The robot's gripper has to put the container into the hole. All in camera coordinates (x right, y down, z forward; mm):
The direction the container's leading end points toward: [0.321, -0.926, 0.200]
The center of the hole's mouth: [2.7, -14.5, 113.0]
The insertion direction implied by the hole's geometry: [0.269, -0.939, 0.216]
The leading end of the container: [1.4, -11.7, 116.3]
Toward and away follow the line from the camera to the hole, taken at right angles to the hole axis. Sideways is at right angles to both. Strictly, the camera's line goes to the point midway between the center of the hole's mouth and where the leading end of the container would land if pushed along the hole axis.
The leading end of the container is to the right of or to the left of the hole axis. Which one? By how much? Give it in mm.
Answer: 0.4 mm left
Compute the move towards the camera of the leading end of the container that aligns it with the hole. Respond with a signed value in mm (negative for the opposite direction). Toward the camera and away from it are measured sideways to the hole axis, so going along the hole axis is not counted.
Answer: +3.9
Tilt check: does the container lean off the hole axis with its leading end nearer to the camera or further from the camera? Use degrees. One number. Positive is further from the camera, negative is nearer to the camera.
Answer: -1
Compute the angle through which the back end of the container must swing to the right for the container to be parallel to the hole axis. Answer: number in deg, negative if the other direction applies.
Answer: +3
